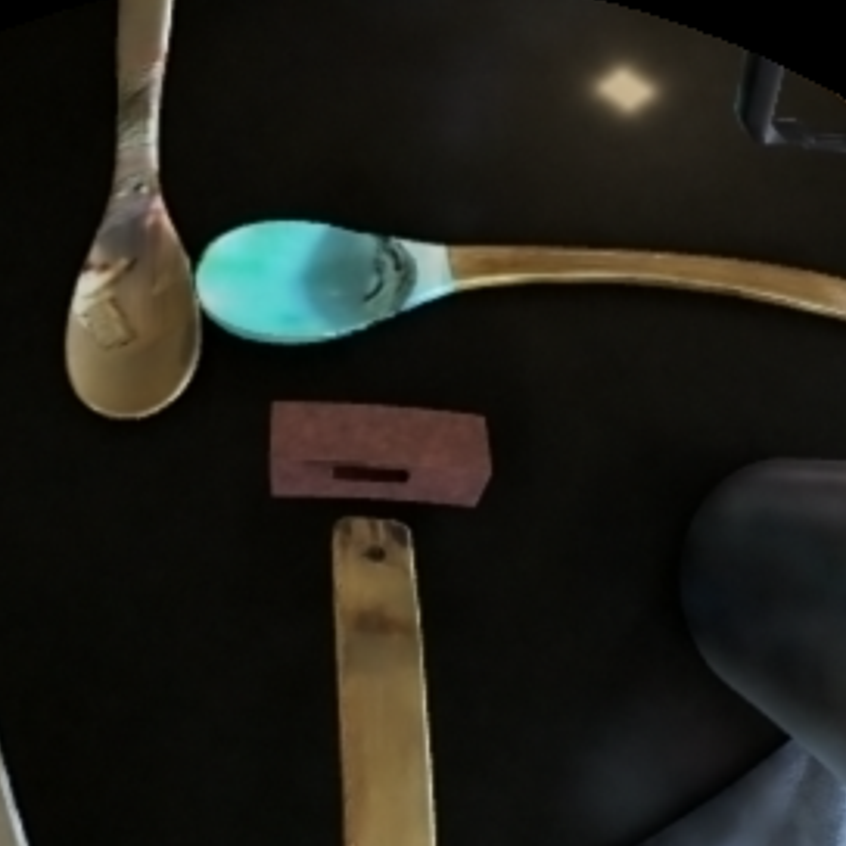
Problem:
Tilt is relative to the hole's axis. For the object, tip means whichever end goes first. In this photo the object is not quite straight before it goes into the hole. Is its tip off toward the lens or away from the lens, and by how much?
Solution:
Away from the lens, 14°
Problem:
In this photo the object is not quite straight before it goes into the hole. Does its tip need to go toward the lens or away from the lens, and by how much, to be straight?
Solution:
Toward the lens, 14°
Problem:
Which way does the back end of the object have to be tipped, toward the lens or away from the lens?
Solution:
Away from the lens
